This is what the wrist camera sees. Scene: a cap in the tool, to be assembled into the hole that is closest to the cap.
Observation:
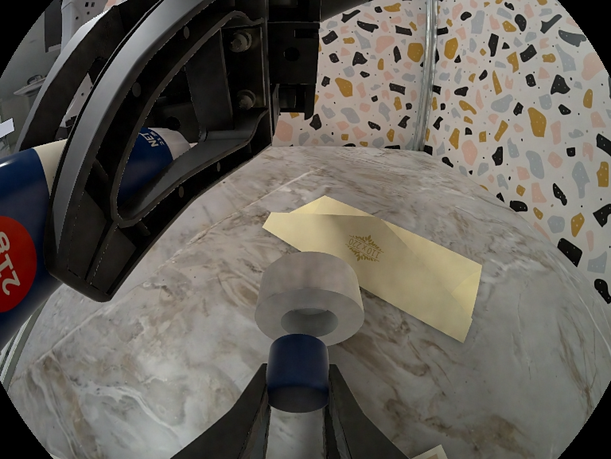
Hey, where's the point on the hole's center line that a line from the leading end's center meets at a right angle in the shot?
(309, 350)

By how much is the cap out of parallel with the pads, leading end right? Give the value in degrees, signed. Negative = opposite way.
0

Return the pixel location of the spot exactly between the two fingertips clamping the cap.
(298, 372)

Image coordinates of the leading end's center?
(298, 353)

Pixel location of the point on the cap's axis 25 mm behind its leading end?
(297, 400)

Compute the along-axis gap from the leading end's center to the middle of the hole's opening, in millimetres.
14 mm

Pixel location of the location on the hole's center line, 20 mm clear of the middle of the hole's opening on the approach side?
(309, 361)

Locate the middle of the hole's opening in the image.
(309, 323)

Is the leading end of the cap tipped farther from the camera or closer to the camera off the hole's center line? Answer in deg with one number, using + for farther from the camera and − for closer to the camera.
15

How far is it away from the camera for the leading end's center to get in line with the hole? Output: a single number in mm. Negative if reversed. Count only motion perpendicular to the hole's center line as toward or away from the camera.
-3

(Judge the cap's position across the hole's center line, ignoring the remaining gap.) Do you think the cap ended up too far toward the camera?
No

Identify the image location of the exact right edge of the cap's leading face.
(327, 353)

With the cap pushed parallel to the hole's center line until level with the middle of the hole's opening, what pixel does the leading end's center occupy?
(299, 326)

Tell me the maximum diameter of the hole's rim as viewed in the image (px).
58 px

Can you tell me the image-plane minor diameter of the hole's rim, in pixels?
31 px

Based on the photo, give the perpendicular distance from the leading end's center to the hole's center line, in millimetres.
6 mm
